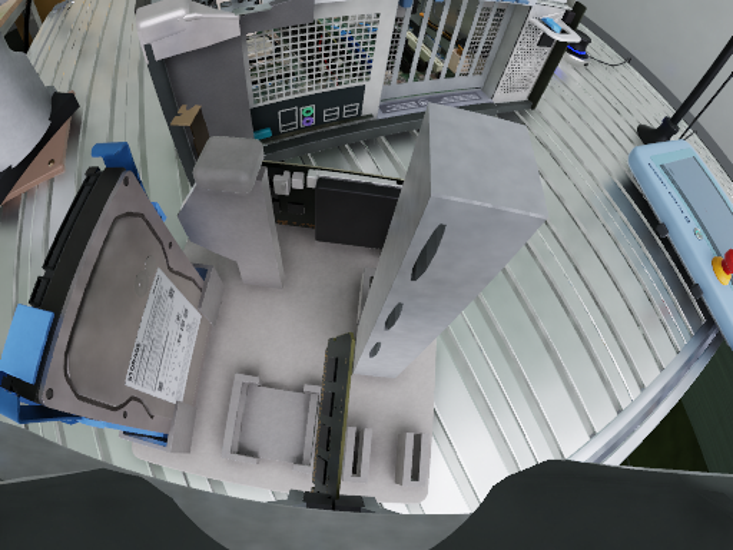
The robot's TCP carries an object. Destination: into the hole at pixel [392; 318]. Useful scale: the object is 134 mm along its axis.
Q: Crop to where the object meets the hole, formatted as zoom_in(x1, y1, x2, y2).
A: zoom_in(130, 230, 440, 540)
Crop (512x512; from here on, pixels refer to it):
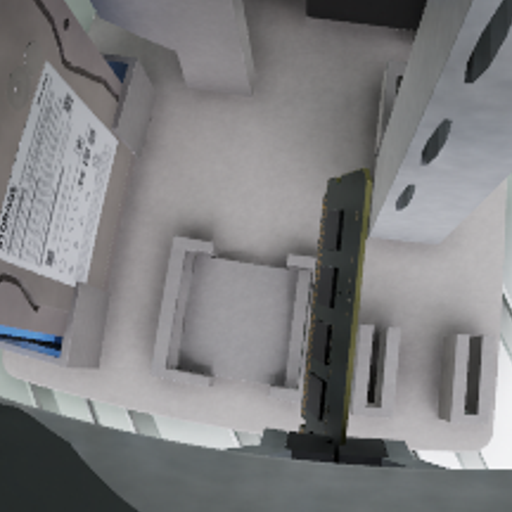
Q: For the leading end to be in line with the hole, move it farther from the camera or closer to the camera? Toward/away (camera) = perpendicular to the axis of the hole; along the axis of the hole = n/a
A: farther
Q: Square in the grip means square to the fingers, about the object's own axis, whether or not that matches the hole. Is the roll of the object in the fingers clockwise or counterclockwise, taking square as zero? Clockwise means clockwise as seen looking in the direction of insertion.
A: clockwise
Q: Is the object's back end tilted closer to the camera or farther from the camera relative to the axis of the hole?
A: farther
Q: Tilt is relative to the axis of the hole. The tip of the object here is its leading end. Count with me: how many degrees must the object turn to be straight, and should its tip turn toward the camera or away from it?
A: 9 degrees, away from the camera.
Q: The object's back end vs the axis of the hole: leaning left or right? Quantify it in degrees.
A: 0°
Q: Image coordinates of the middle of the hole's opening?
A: (434, 144)
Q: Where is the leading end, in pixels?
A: (347, 174)
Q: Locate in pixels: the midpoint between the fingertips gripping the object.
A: (331, 465)
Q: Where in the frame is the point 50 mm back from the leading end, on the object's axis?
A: (324, 390)
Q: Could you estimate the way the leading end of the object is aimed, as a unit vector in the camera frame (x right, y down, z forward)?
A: [0.10, -0.95, 0.30]
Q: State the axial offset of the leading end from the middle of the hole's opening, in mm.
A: 11 mm
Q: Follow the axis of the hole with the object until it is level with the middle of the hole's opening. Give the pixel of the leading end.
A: (353, 128)
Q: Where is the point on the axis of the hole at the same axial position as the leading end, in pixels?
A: (431, 189)
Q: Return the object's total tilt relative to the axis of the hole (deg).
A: 9°
